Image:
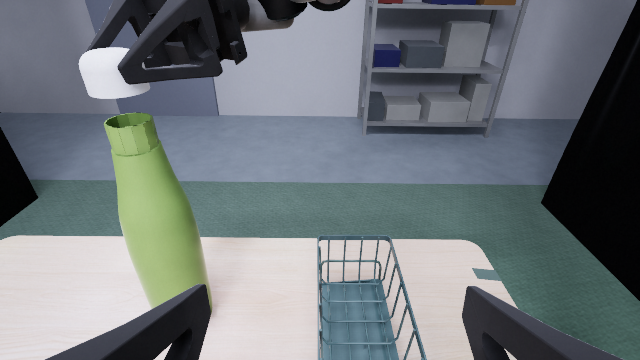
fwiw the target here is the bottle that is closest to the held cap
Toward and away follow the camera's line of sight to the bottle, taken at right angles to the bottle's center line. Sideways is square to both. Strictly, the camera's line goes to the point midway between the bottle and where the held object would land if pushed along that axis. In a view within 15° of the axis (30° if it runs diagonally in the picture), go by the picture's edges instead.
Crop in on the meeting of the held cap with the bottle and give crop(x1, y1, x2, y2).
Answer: crop(40, 0, 190, 150)
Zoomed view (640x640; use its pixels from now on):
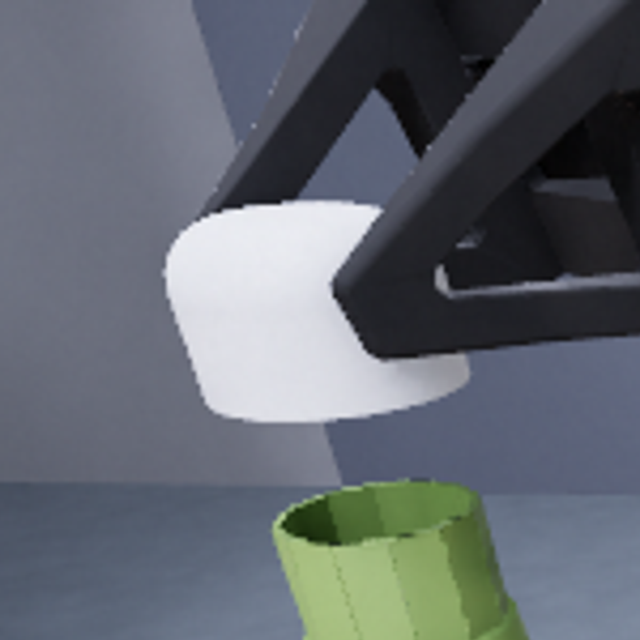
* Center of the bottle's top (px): (378, 511)
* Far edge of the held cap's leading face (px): (335, 360)
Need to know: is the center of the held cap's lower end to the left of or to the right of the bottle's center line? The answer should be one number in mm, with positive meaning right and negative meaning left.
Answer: 0.3
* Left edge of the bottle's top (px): (270, 527)
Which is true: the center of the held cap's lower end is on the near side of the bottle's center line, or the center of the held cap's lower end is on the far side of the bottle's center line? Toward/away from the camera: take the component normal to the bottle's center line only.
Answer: Near side
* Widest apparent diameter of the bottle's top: 209 px
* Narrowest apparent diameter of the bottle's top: 59 px
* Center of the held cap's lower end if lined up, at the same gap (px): (337, 376)
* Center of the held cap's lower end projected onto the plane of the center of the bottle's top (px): (384, 524)
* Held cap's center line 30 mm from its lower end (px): (291, 216)
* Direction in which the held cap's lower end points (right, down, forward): [-0.01, 0.86, 0.51]
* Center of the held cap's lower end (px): (343, 387)
